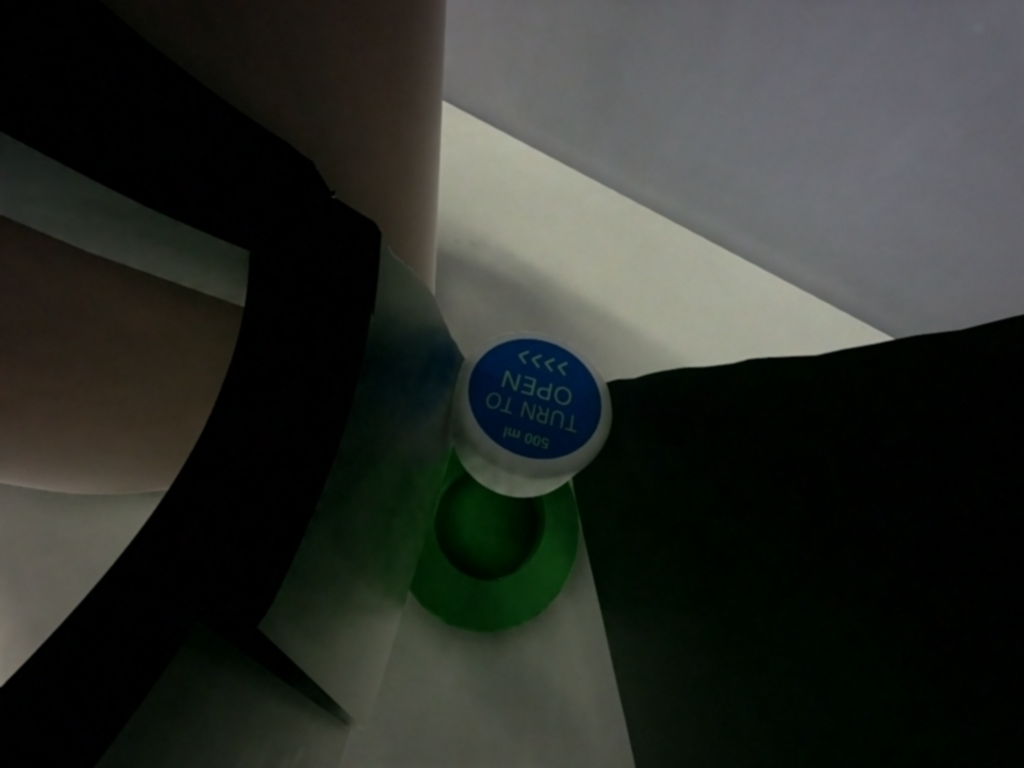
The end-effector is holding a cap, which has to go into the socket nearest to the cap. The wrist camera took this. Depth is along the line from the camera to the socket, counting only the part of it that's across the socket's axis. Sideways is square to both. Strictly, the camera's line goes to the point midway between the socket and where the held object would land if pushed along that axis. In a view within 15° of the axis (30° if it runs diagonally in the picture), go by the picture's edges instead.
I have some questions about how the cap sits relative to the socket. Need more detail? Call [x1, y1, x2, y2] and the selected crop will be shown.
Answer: [360, 270, 700, 610]
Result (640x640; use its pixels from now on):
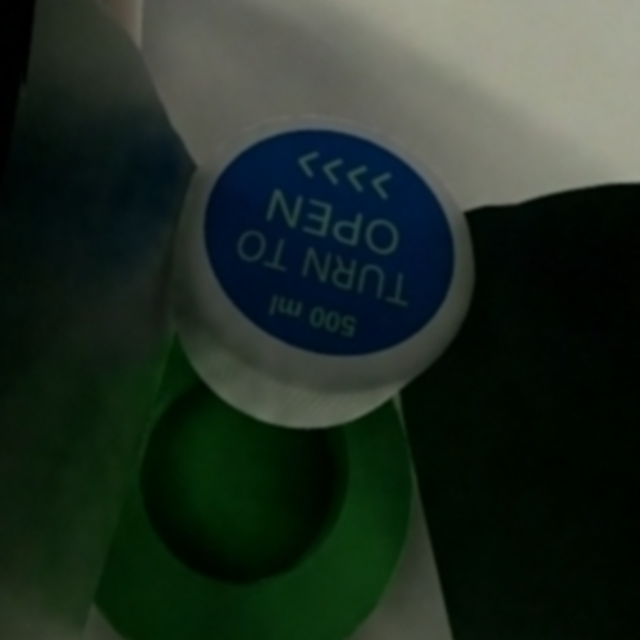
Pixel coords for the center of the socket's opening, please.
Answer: x=247, y=458
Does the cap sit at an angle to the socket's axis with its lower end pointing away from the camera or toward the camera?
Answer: Away
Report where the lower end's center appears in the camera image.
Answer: x=300, y=295
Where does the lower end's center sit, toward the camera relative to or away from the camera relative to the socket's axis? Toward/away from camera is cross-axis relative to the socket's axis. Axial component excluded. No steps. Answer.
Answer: Away
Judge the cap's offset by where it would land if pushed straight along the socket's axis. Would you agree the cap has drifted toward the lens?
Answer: No
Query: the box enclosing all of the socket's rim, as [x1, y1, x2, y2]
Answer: [139, 356, 349, 583]
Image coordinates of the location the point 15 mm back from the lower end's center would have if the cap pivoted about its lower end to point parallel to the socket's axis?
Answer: x=331, y=231
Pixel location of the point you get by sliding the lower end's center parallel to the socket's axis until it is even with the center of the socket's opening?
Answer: x=262, y=376
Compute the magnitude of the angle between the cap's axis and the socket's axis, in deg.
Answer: 3°
